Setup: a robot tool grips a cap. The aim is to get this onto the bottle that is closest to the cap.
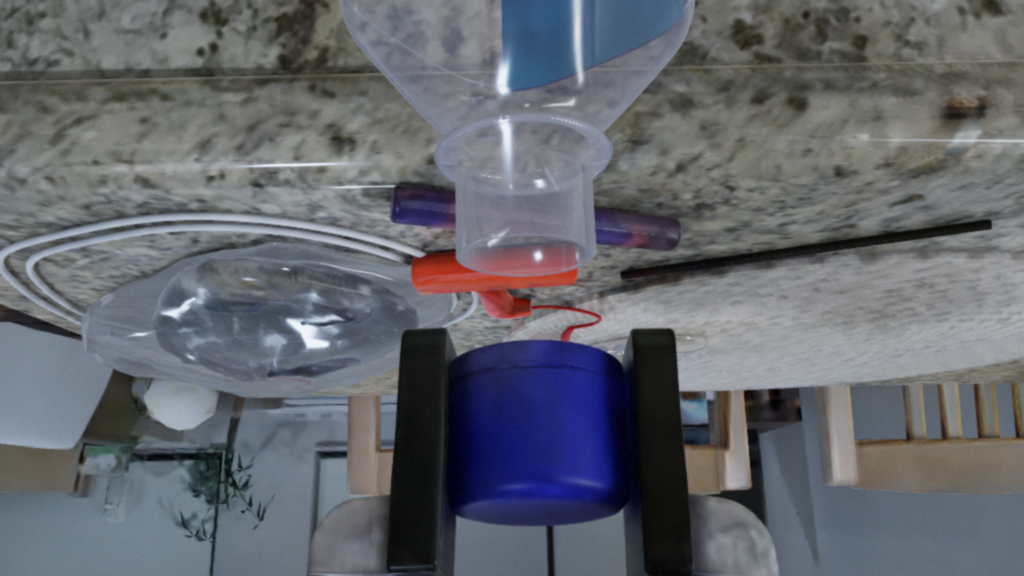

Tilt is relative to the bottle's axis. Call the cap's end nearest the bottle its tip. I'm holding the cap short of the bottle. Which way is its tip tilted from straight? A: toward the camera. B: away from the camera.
B
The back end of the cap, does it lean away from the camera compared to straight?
No
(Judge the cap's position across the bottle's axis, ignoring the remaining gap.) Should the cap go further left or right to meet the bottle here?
left
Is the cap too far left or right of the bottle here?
right
